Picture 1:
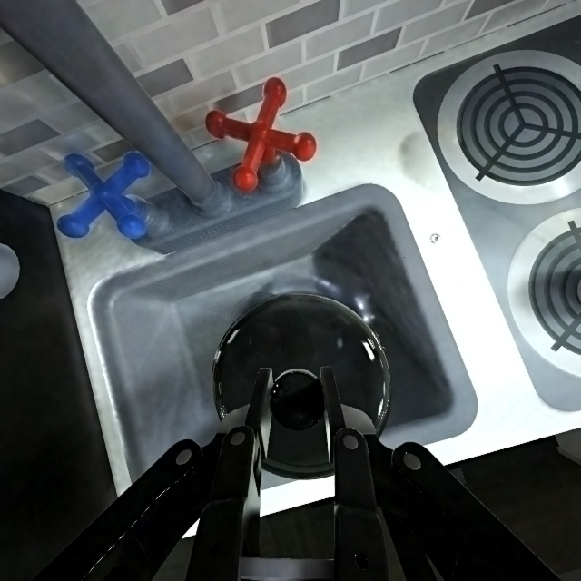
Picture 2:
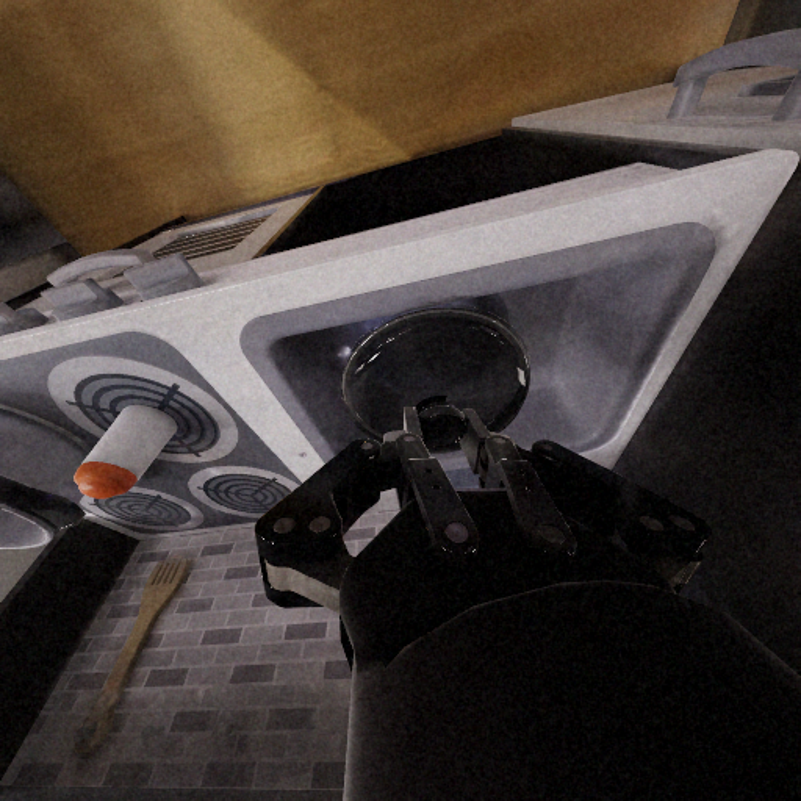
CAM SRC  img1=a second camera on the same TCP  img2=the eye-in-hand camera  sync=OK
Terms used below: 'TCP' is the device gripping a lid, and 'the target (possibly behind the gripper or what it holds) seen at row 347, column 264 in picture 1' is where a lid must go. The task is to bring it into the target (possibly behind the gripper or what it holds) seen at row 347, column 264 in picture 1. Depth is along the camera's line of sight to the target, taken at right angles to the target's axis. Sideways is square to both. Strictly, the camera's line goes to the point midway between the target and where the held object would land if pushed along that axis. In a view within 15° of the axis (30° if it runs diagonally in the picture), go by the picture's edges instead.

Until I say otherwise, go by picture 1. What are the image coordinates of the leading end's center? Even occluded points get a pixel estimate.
(300, 378)
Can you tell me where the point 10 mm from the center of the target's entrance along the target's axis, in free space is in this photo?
(261, 350)
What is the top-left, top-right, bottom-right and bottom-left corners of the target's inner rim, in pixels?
(101, 294), (375, 196), (458, 409), (153, 499)
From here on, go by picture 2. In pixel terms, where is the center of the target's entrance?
(462, 402)
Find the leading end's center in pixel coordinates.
(433, 389)
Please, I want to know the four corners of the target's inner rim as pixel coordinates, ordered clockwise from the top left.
(261, 341), (690, 251), (598, 442), (350, 476)
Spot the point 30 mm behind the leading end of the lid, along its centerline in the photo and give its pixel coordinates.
(439, 424)
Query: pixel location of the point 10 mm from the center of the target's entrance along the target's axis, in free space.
(465, 412)
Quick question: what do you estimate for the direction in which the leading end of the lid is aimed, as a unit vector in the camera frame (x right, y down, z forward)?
[-0.03, -0.71, 0.70]
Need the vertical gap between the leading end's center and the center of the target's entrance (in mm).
9 mm
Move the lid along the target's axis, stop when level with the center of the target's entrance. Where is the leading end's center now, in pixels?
(432, 380)
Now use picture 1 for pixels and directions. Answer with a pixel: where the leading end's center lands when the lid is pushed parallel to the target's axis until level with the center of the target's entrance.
(300, 374)
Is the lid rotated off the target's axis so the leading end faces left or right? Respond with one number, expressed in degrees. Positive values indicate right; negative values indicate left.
0
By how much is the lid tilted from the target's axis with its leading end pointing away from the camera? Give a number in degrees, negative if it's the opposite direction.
0
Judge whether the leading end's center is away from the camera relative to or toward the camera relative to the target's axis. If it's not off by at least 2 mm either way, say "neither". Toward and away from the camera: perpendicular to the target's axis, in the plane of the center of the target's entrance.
away
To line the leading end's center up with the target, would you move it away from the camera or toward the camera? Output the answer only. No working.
toward
